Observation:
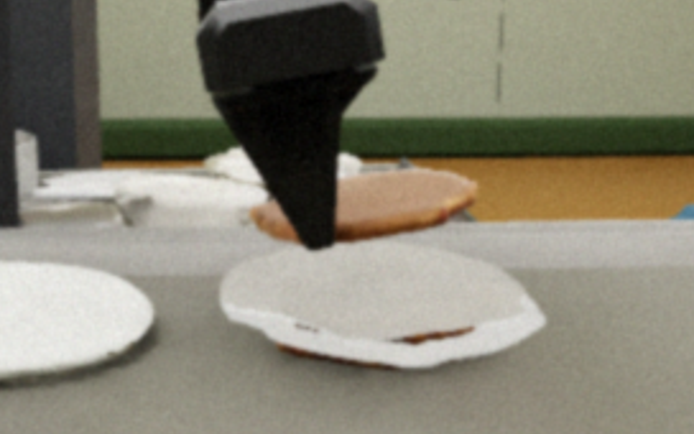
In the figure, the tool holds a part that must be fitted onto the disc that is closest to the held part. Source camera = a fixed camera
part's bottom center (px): x=362, y=212
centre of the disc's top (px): x=372, y=282
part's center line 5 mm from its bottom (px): x=360, y=201
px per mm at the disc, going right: 2.3
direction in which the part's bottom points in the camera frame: [0.16, 0.96, 0.23]
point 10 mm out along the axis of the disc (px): x=373, y=259
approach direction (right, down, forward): [-0.01, 0.97, 0.23]
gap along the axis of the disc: 28.8 mm
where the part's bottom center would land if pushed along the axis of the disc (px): x=361, y=277
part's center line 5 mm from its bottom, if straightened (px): x=362, y=201
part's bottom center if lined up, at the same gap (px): x=374, y=216
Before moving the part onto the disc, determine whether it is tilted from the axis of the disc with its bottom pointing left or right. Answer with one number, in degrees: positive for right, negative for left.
10
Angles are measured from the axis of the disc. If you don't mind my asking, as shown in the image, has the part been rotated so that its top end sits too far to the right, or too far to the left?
Its top end sits 10° too far to the left.
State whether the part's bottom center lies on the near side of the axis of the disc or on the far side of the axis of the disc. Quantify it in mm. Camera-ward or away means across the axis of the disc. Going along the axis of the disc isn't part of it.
Unclear from this view: somewhere between 6.0 mm to the near side and 9.0 mm to the far side. I'd look again from closer, or from another side.
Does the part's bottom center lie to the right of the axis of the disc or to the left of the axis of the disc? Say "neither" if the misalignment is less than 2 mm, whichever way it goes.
left
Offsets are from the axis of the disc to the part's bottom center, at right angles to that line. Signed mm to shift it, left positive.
-5.0 mm
